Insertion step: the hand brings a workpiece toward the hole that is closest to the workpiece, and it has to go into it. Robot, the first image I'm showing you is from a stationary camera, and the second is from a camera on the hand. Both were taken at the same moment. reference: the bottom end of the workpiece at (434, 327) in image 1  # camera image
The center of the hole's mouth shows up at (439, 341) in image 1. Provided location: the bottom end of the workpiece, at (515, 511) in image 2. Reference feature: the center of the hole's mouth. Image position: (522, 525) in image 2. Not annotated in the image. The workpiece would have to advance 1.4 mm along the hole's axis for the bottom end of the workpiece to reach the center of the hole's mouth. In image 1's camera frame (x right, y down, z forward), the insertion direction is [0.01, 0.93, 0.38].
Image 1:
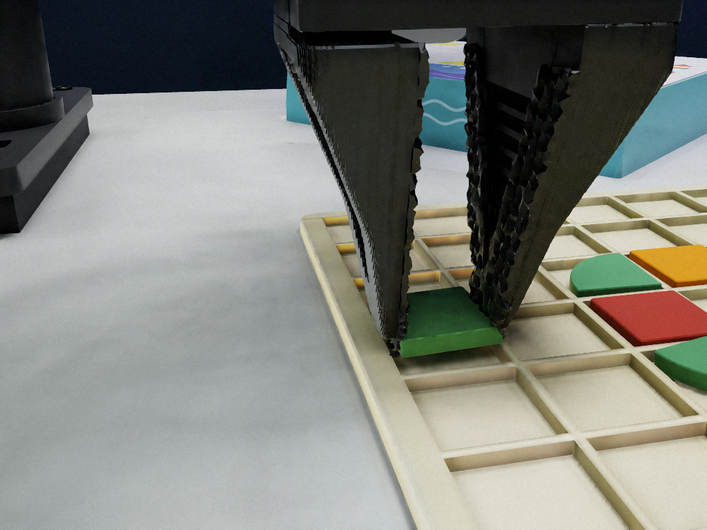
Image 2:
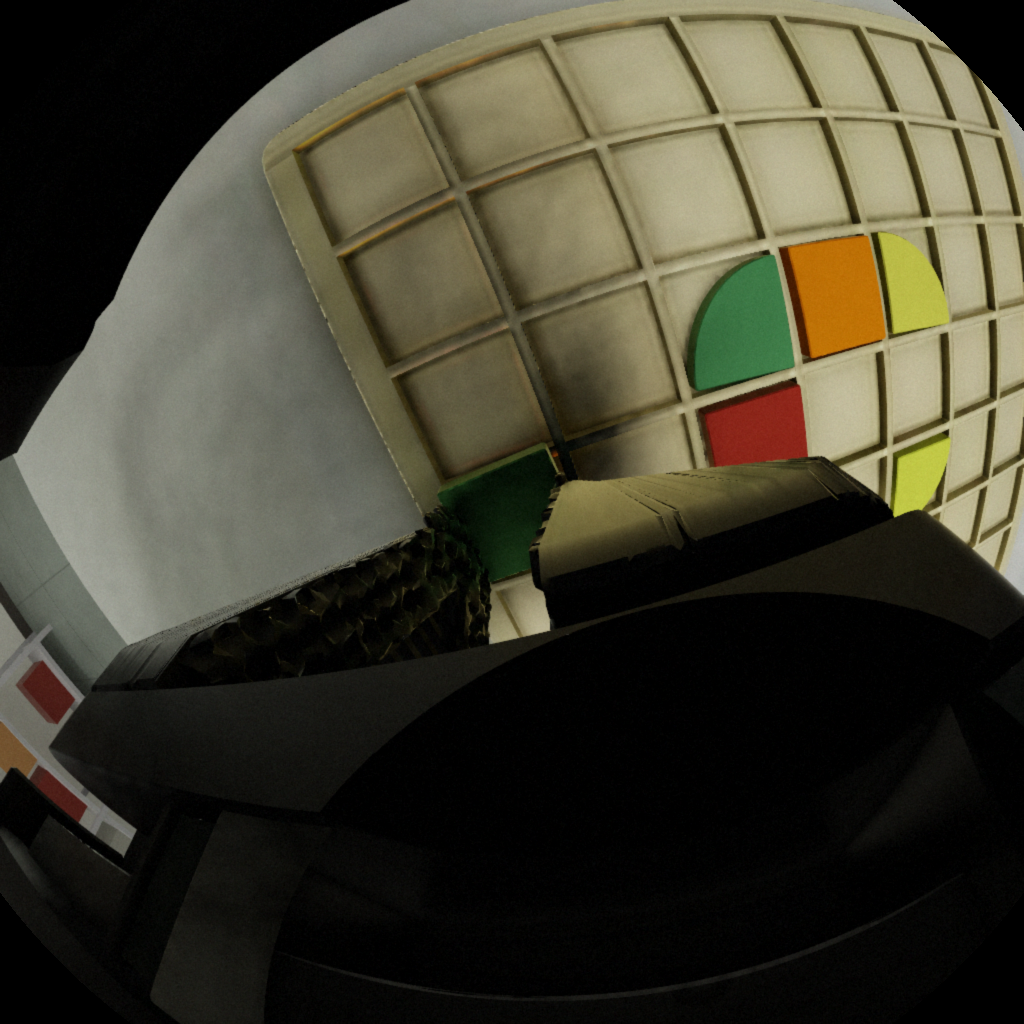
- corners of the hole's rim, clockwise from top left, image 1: (373, 322), (472, 312), (513, 362), (400, 374)
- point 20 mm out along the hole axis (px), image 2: (520, 575)
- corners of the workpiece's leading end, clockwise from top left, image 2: (439, 485), (545, 440), (588, 536), (490, 572)
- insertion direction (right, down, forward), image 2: [0.04, -0.47, 0.88]
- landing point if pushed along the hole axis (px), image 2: (515, 509)
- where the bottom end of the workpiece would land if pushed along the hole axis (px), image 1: (434, 332)
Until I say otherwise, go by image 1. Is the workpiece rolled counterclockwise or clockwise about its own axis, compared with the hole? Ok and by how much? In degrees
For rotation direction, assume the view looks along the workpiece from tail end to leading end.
counterclockwise, 4 degrees
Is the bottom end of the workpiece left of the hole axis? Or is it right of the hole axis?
left
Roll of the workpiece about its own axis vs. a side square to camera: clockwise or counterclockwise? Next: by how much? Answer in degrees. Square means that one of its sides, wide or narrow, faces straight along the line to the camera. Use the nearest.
counterclockwise, 22 degrees
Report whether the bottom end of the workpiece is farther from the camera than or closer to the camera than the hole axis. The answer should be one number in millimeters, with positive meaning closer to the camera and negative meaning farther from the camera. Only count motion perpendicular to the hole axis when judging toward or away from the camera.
-4.5
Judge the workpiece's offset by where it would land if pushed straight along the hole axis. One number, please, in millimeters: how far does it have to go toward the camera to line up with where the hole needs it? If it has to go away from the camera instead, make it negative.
+4.5 mm
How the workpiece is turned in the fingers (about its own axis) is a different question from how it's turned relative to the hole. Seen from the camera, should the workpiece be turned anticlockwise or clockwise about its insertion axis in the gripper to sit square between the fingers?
Clockwise
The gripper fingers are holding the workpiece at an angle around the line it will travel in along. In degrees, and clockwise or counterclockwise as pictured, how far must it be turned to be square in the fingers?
5 degrees, clockwise
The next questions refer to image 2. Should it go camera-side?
No.
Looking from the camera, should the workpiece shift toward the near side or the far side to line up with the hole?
Far side
